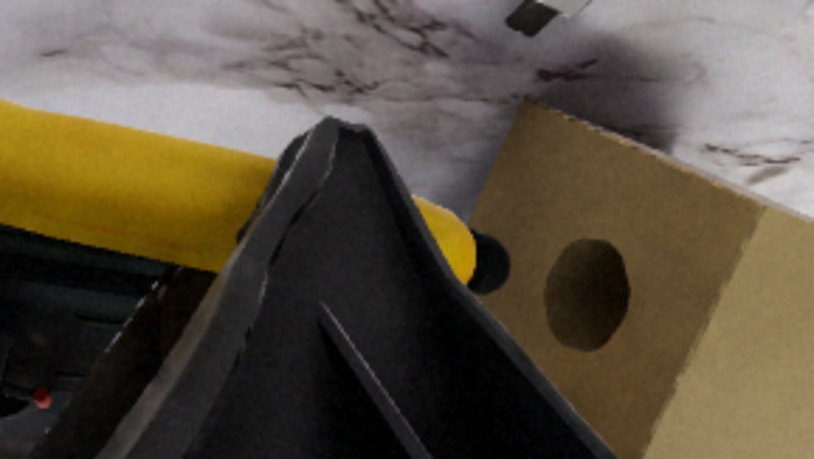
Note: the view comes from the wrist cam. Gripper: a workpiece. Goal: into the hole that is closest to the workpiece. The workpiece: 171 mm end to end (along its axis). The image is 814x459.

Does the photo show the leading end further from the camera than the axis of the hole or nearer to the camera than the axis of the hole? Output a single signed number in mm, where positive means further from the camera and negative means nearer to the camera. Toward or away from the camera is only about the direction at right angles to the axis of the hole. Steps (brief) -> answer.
Leading end at (496, 267), hole at (584, 293)
Gap along the axis ≈ 16.4 mm
Pushed straight in, it lands at (558, 285)
Its miss has a component of 27.4 px further from the camera
Scale that way ≈ 3.57 px/mm
Offset = 27.4 / 3.57 = 7.7 mm
So: 7.7

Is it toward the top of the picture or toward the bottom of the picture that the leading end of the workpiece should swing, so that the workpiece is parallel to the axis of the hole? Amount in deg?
3° down

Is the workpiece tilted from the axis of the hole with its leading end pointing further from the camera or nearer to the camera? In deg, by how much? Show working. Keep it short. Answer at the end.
If it were straight, the workpiece would be seen about 52° from end-on
It's seen about 43° from end-on
Its tail end leans 52 - 43 = 9° nearer to the camera, so its leading end points further from the camera
So: 9° further

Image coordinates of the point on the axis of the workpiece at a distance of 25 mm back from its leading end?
(402, 247)

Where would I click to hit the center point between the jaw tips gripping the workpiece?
(243, 187)

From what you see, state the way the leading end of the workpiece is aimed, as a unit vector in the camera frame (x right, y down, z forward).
[0.80, 0.27, 0.54]

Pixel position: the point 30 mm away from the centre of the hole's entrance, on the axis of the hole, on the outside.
(463, 258)
